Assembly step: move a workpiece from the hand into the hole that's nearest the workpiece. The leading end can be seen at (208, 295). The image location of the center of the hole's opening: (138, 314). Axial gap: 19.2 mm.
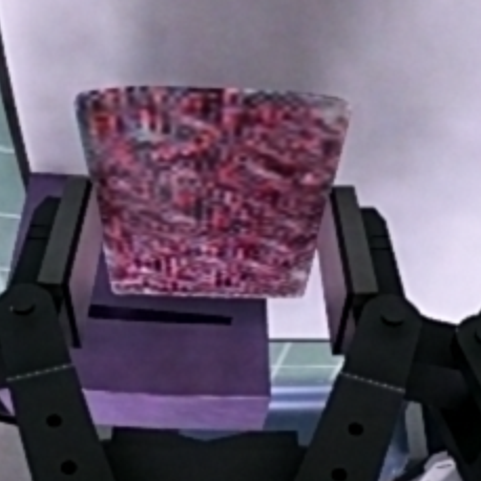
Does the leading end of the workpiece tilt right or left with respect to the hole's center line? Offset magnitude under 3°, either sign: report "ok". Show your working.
Leading end at (208, 295)
50 mm back along its center line: (210, 199)
If it were straight, that would be at (212, 199)
The difference has a component of 2.7 px left
At about 4.16 px/mm, that's 2.7 / 4.16 = 0.6 mm
Its tail end leans asin(0.6 / 50) = 1° that way, so its leading end points right
=> ok

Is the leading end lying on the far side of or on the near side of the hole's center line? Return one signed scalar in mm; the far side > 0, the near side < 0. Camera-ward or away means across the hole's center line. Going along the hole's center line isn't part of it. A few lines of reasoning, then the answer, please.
Leading end at (208, 295), hole at (138, 314)
Gap along the axis ≈ 19.2 mm
Pushed straight in, it lands at (207, 322)
Its miss has a component of 11.1 px to the near side
Scale that way ≈ 2.73 px/mm
Offset = 11.1 / 2.73 = 4.1 mm
=> -4.1
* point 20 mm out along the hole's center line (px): (134, 285)
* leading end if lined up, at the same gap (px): (134, 286)
